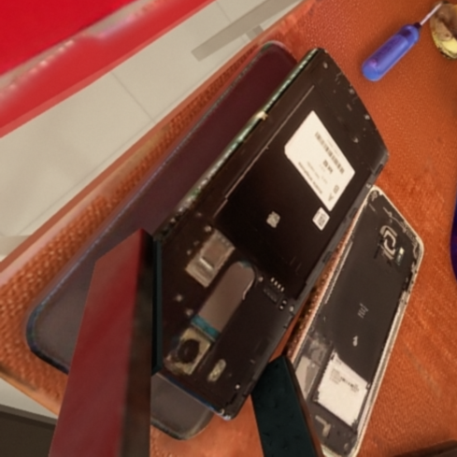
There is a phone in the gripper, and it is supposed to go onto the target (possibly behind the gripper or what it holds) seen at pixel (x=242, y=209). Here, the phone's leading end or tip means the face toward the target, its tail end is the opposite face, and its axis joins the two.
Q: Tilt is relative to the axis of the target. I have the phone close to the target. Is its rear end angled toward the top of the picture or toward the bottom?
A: Bottom

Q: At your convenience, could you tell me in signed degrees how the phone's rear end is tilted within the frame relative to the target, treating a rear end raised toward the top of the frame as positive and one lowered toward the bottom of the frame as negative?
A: -8°

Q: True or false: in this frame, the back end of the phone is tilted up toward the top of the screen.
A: False

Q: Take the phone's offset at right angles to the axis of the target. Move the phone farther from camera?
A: No

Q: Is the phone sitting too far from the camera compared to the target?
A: Yes

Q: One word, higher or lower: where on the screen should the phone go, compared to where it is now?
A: higher

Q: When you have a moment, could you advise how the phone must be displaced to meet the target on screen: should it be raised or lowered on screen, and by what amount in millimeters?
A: Raised, 3 mm
